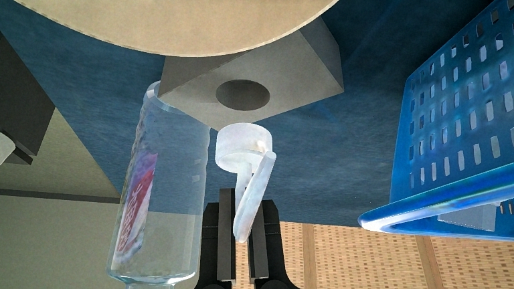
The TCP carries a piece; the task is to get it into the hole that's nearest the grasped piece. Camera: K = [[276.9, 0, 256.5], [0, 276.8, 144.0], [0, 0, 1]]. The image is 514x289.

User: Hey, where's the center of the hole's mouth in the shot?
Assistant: (242, 96)

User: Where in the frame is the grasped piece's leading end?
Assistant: (244, 136)

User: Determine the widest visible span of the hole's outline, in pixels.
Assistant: 55 px

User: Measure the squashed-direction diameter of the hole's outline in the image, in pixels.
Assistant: 31 px

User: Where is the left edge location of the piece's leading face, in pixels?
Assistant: (217, 135)

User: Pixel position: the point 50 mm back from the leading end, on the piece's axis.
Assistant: (242, 226)

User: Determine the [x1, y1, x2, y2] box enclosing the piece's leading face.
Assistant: [217, 121, 271, 148]

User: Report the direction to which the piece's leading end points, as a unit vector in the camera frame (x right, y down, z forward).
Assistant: [0.00, -0.88, 0.48]

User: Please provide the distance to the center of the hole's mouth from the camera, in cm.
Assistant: 16.7 cm

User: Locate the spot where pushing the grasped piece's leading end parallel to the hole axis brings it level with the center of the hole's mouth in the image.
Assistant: (246, 99)

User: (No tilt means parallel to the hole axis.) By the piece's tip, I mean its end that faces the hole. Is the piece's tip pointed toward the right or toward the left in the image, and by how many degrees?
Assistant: Toward the left, 2°

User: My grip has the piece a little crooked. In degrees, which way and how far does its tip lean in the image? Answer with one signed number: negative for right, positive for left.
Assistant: 2°

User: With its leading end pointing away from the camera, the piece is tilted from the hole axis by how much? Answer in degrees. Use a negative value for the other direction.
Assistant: 4
